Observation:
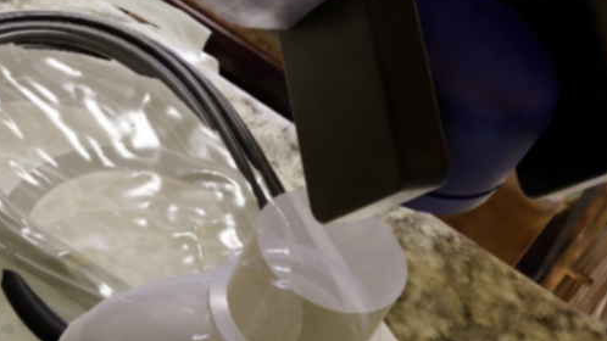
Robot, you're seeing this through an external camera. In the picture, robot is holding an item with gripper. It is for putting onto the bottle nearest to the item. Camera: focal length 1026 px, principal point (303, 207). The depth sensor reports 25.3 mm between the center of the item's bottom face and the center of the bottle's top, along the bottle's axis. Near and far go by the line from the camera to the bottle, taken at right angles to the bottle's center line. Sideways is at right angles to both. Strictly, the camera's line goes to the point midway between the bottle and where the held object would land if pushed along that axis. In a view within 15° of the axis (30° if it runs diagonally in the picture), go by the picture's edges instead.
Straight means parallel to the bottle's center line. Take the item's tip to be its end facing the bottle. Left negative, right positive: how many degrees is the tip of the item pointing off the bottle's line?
-3°

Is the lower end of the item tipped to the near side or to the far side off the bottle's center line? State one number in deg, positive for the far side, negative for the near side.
3

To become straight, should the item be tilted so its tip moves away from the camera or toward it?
It should be tilted so its tip moves toward the camera.

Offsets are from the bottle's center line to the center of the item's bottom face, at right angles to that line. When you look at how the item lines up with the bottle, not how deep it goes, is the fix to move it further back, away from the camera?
No

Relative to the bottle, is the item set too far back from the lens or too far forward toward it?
Too far back from the lens, 1.7 mm.
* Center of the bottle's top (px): (333, 247)
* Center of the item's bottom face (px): (405, 132)
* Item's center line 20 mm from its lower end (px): (471, 30)
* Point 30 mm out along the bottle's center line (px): (407, 109)
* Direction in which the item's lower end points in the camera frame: [-0.36, 0.62, 0.69]
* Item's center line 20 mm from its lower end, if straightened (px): (465, 23)
